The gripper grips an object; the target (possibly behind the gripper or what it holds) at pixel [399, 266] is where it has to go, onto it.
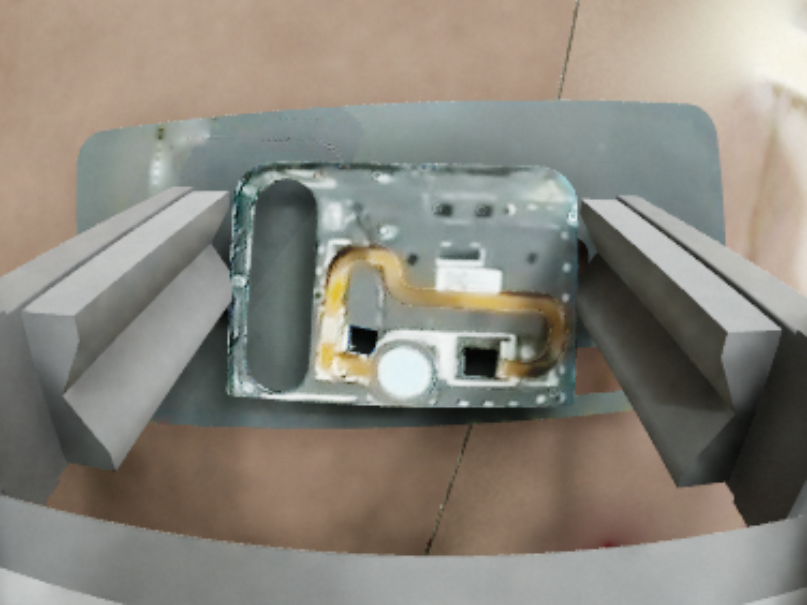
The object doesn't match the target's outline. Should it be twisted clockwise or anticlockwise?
anticlockwise

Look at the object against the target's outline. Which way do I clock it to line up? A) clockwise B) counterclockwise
B

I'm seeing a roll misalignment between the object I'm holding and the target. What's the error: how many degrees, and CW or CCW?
4° CW

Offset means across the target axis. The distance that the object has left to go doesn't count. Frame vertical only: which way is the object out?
Toward the bottom

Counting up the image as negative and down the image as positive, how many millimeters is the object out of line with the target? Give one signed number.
+3 mm

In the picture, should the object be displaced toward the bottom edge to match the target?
No

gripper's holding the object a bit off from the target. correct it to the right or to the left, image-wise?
to the left

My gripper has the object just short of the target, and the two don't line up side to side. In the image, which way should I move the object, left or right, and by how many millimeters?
Left, 1 mm

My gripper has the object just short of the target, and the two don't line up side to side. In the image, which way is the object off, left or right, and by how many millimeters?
Right, 1 mm
